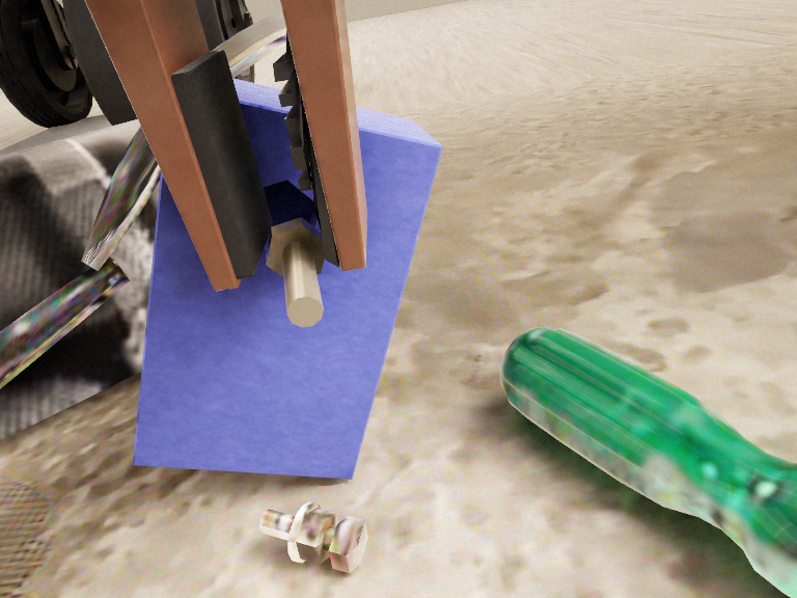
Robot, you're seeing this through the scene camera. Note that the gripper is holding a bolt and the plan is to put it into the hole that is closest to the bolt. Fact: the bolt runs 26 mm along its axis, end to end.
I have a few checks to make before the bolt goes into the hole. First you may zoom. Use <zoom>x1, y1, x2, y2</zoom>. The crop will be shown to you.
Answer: <zoom>160, 150, 420, 410</zoom>
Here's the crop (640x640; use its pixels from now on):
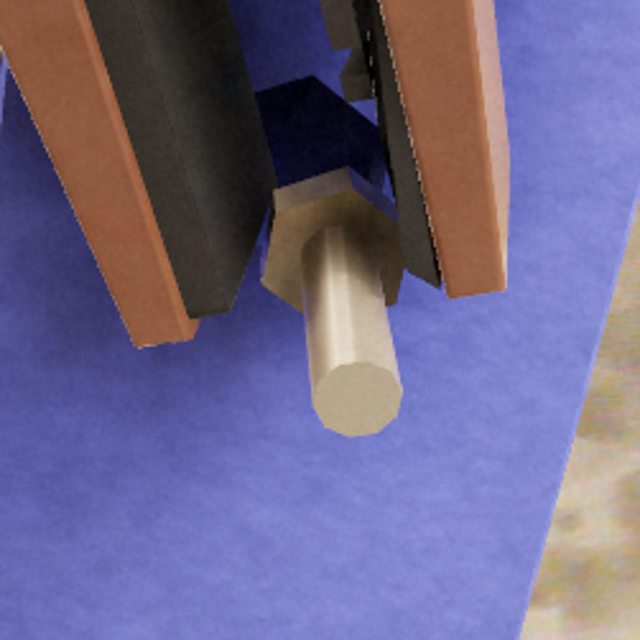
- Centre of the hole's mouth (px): [295, 169]
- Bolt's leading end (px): [333, 235]
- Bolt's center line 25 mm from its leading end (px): [356, 391]
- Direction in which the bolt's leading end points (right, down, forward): [-0.20, -0.49, 0.85]
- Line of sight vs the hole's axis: 18.1°
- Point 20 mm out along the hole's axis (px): [300, 246]
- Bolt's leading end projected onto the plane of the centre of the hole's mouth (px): [325, 161]
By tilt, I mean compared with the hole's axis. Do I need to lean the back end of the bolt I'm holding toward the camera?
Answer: Yes.
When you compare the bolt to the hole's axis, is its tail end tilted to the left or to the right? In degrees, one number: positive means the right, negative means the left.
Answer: +1.0
